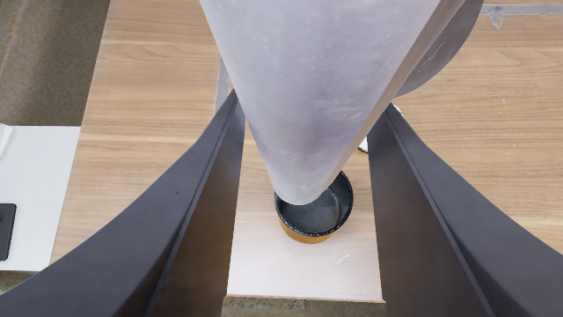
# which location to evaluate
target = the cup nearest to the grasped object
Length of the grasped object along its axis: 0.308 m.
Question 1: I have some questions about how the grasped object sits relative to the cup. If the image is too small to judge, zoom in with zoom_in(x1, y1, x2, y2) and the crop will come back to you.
zoom_in(140, 17, 440, 317)
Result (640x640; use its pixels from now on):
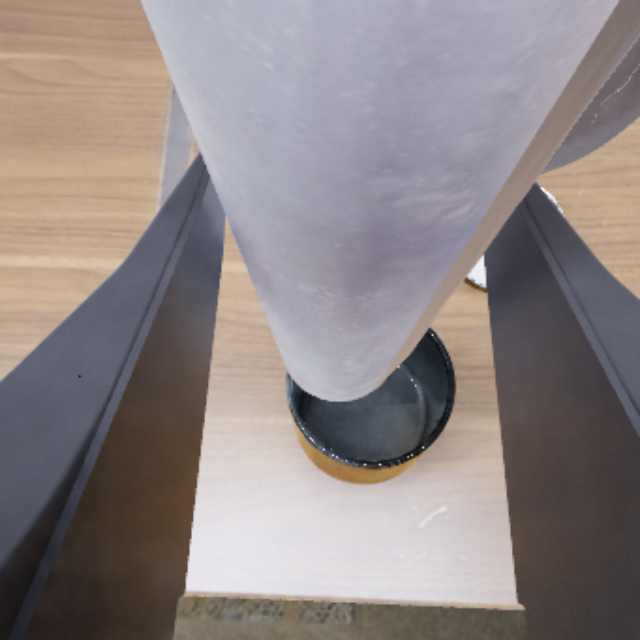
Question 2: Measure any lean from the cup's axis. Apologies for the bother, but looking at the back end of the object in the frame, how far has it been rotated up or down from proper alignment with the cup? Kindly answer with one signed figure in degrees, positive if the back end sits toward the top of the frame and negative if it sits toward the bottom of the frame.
-5.8°
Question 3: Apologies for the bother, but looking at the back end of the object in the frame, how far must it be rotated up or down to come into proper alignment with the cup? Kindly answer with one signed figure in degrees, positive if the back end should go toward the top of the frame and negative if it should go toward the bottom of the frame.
+5.8°
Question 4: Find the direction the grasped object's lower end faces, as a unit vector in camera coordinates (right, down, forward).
[0.03, 0.21, 0.98]
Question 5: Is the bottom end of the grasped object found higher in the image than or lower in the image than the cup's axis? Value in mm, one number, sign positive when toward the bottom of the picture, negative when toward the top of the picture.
9.7
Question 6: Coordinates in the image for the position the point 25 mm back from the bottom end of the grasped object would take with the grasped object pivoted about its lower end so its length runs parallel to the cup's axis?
[340, 325]
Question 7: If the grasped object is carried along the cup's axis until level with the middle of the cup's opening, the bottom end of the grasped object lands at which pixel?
[336, 399]
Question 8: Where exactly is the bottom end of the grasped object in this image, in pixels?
[339, 343]
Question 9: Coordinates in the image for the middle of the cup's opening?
[370, 381]
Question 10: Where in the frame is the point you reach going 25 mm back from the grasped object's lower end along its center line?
[340, 332]
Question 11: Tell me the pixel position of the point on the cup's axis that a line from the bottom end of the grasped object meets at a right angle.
[386, 319]
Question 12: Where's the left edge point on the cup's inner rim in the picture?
[291, 382]
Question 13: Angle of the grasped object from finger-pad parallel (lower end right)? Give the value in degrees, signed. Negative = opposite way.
-0.1
